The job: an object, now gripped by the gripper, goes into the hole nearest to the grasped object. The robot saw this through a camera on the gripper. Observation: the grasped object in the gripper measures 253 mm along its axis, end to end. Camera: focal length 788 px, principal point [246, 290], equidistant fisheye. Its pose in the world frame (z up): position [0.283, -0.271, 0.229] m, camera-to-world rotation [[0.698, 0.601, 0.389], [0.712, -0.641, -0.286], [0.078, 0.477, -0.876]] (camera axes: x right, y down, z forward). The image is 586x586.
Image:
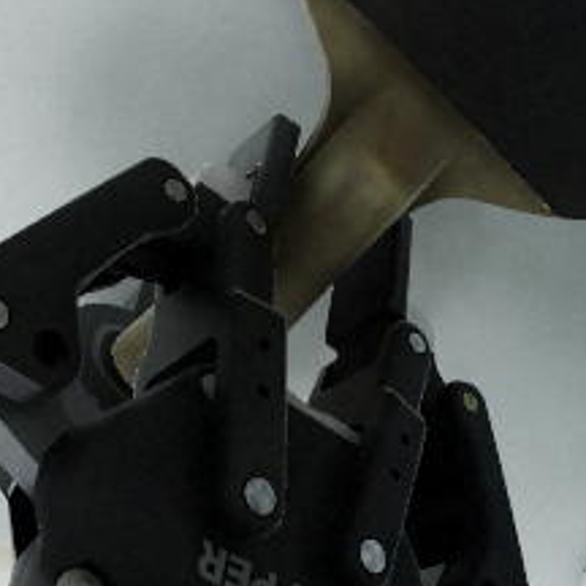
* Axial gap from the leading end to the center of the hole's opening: 3.6 mm
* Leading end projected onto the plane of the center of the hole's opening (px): [151, 394]
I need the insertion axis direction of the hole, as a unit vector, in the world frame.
[0.09, -1.00, 0.00]
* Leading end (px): [160, 386]
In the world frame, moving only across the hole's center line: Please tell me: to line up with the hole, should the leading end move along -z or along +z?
-z
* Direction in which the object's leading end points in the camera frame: [-0.66, 0.71, 0.26]
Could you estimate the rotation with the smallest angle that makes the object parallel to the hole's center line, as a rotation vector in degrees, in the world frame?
[3, 0, 1]
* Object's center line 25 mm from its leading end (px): [222, 319]
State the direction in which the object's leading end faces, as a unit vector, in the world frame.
[0.07, -1.00, 0.06]
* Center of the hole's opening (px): [156, 381]
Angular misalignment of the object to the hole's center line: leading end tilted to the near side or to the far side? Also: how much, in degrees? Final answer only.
3 degrees to the near side
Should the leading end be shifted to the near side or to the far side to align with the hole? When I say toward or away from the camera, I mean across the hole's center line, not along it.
Far side
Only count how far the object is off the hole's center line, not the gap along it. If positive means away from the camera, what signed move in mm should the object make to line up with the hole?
+7.6 mm
